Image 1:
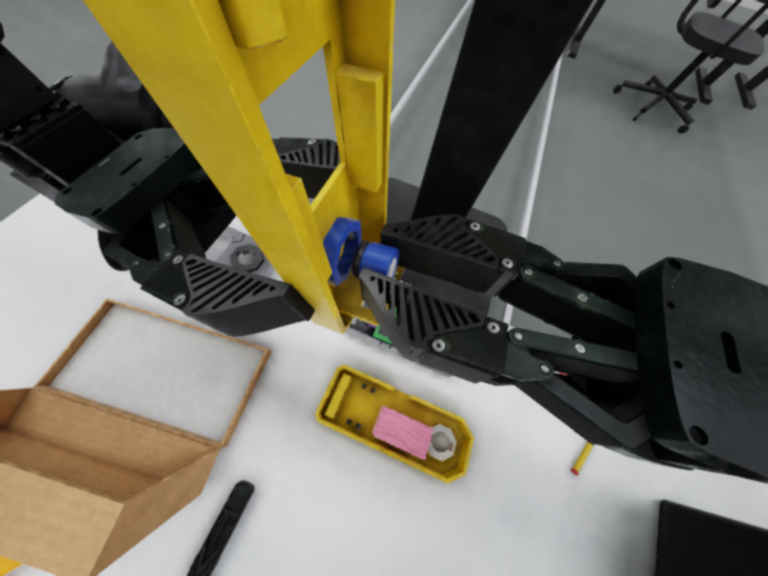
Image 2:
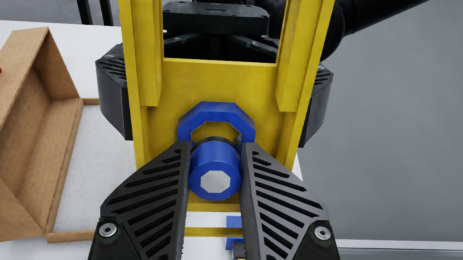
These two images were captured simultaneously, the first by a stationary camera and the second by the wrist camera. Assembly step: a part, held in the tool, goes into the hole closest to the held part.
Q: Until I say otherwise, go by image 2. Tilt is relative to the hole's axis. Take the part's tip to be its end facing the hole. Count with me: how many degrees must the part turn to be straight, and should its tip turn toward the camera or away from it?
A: 4 degrees, toward the camera.
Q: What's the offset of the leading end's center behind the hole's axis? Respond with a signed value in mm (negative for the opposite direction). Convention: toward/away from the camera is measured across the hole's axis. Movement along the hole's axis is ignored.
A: 0.3
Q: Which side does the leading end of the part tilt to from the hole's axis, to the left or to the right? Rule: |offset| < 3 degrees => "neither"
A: neither
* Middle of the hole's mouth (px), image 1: [348, 253]
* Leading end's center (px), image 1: [359, 258]
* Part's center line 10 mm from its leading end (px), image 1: [375, 263]
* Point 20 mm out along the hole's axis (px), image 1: [381, 265]
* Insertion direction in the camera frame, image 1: [-0.93, -0.33, 0.15]
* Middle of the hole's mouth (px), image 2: [215, 143]
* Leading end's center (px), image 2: [214, 153]
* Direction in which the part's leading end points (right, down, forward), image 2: [-0.05, -0.55, 0.83]
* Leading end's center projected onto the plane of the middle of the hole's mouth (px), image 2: [214, 143]
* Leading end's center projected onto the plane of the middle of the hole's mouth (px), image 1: [347, 255]
